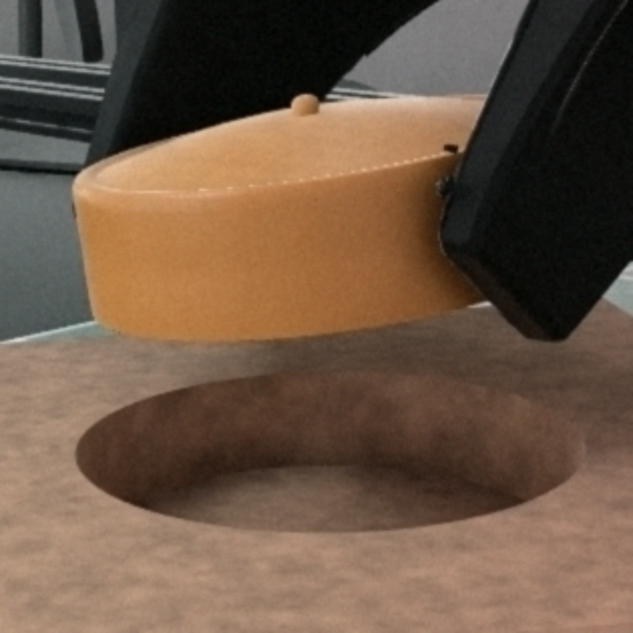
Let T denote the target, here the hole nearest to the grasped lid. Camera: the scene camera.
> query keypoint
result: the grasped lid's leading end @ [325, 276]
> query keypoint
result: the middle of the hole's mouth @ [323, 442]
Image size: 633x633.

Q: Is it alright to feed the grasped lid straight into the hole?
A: No. Swing the grasped lid's back end 6° to the right, pivoting on its bottom. Shift the grasped lid 1.4 cm nearer to the camera. Then push it straight in.
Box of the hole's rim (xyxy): [76, 371, 584, 533]
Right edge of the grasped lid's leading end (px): [571, 244]
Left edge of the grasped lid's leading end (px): [93, 307]
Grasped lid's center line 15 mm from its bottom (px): [311, 162]
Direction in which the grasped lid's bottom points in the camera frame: [0.17, 0.95, 0.28]
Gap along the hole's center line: 1.8 cm
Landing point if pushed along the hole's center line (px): [327, 409]
